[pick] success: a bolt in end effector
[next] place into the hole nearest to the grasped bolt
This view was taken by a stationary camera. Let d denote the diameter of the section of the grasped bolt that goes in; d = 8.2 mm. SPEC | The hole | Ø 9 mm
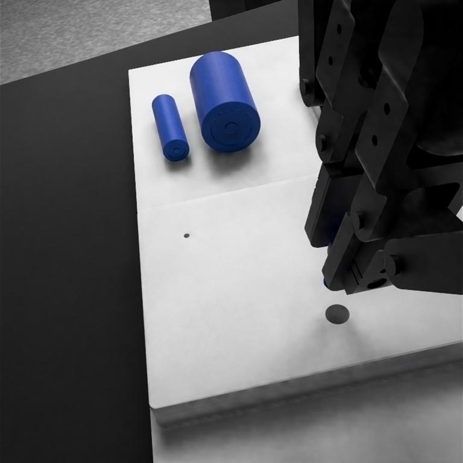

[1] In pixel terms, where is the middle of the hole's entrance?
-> (337, 314)
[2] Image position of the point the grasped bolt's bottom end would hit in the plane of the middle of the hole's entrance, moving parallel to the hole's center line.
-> (333, 299)
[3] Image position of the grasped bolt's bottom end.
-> (334, 282)
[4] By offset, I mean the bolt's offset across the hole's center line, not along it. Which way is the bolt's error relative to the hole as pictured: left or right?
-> Left
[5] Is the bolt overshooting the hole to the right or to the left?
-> left
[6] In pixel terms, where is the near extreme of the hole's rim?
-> (337, 323)
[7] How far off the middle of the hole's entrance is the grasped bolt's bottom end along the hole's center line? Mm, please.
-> 11.1 mm
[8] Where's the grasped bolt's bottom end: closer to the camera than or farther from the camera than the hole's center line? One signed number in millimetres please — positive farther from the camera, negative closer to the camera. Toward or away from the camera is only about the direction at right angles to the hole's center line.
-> 6.8
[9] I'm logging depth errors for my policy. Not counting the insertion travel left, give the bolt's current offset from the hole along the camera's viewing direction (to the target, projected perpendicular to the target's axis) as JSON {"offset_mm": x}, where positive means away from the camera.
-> {"offset_mm": 6.8}
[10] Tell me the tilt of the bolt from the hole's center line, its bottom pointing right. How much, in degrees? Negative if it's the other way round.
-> -11
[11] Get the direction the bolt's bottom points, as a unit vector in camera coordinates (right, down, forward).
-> [-0.04, 0.56, 0.82]
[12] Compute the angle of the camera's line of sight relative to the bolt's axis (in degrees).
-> 32°
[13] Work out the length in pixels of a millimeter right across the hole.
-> 2.7
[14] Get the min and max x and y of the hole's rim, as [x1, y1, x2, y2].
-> [325, 304, 349, 323]
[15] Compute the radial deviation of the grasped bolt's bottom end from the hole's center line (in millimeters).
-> 6.9 mm
